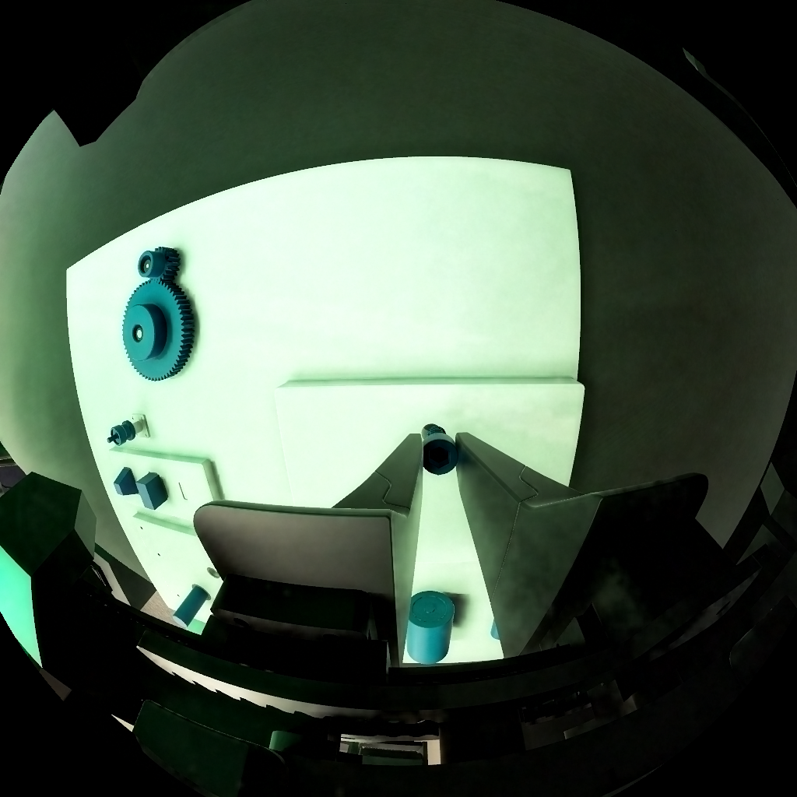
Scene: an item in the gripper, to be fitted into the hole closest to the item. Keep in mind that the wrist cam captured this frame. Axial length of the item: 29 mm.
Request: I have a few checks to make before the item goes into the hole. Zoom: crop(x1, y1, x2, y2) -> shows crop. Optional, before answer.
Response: crop(400, 390, 500, 490)
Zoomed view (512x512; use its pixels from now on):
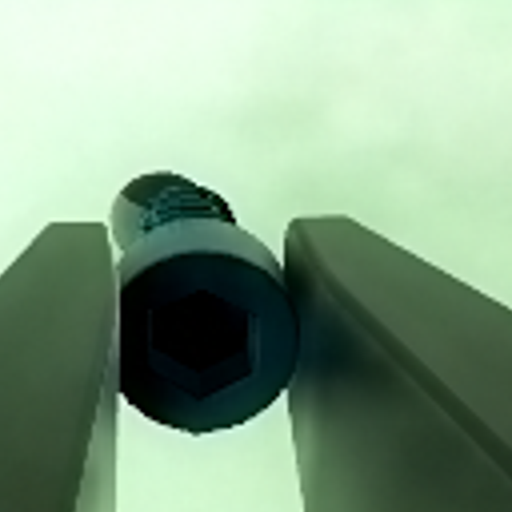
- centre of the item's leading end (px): (186, 230)
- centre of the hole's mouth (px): (161, 219)
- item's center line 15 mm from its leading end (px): (192, 287)
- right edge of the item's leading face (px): (237, 226)
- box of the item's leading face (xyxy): [135, 181, 237, 279]
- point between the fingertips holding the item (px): (175, 291)
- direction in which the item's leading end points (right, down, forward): [0.09, -0.16, 0.98]
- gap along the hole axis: 12.2 mm
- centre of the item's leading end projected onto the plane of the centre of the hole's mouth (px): (181, 179)
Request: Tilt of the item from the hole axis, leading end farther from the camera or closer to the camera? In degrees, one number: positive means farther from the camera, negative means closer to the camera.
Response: 6
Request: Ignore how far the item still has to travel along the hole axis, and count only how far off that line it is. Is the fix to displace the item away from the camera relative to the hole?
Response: Yes
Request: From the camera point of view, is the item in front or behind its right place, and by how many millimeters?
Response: In front, 3.7 mm
